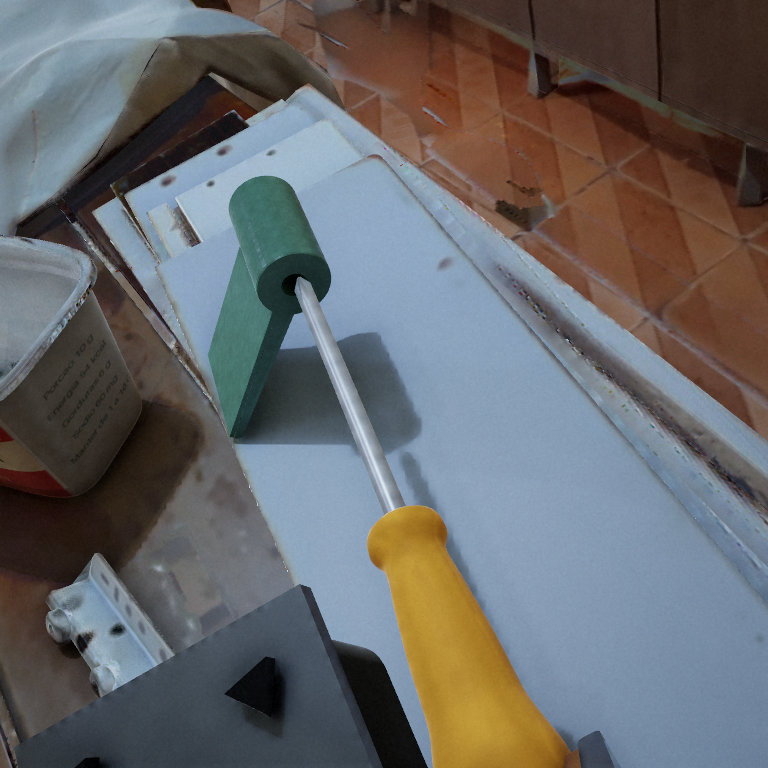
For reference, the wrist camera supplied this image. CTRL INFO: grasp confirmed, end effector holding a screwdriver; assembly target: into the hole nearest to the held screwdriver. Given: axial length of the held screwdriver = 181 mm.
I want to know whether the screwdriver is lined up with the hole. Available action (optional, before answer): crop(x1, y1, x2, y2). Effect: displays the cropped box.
crop(220, 220, 370, 370)
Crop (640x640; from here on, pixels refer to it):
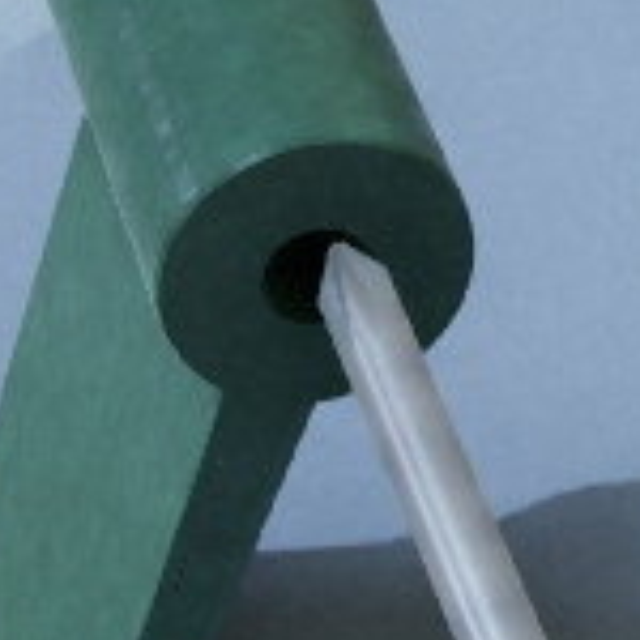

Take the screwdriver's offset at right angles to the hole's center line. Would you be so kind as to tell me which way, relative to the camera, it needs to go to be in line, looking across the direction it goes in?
Away from the camera

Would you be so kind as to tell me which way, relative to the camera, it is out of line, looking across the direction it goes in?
Toward the camera

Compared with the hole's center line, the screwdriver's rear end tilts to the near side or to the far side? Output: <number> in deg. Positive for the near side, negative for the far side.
1

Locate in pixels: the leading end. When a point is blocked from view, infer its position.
[334, 244]

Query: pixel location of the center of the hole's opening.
[318, 276]

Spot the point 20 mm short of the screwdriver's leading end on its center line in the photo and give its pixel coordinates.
[413, 435]

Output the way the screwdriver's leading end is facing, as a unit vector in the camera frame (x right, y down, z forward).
[-0.31, -0.66, 0.68]

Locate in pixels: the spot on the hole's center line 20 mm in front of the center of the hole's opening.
[395, 469]

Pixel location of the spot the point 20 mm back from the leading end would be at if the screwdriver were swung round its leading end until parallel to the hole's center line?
[414, 439]

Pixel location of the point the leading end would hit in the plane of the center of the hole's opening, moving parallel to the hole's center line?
[321, 212]

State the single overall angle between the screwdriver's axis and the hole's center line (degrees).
1
